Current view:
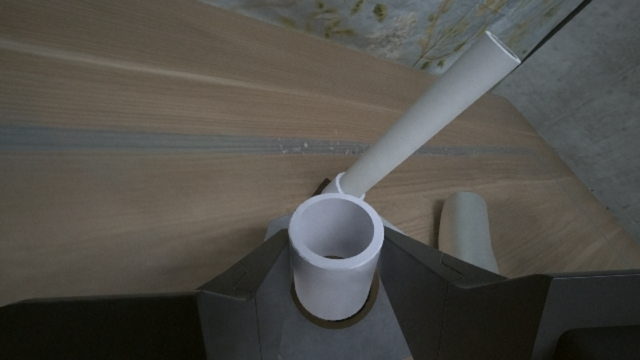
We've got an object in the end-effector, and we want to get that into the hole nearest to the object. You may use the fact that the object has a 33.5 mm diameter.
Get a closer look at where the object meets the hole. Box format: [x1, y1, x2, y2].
[200, 140, 420, 360]
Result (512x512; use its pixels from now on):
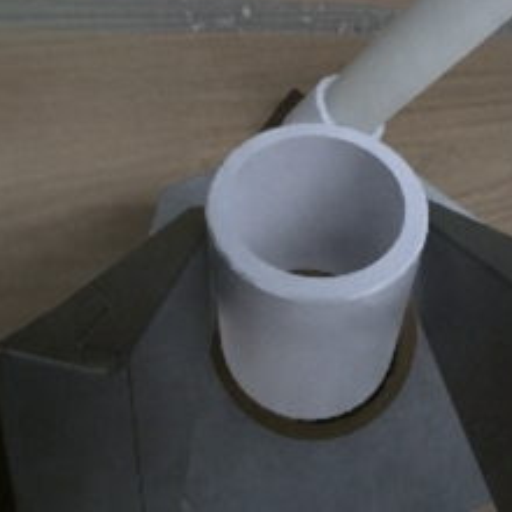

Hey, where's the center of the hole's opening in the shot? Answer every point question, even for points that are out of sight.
(310, 320)

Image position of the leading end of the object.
(307, 329)

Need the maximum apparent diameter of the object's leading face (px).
173 px

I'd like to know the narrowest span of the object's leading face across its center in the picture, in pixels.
163 px

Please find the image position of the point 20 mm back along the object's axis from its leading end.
(311, 273)

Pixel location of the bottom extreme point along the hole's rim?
(312, 424)

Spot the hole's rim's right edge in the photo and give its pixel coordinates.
(403, 318)

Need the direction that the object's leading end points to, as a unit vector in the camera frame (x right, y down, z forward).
[0.00, 0.74, 0.67]

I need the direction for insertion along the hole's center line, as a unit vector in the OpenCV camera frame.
[0.12, 0.46, 0.88]

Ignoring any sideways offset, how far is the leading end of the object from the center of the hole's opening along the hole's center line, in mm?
Can't tell exactly from nearly end-on: probably 0 to 15 mm. A side view would settle it.

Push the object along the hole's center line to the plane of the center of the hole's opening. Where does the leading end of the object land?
(310, 334)

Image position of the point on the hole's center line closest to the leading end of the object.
(307, 314)

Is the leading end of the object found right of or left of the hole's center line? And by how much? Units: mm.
0 mm

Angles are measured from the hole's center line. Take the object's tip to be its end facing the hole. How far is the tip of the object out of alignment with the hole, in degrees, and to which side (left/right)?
6.5 degrees, left

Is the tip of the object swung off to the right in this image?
No.

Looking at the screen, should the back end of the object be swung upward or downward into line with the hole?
downward

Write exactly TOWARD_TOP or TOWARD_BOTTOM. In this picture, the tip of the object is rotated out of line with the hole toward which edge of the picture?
TOWARD_BOTTOM

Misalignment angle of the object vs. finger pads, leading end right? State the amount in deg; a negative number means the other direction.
0.0

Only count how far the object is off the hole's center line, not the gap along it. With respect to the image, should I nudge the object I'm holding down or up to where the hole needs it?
up

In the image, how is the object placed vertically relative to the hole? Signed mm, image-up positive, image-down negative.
-3 mm
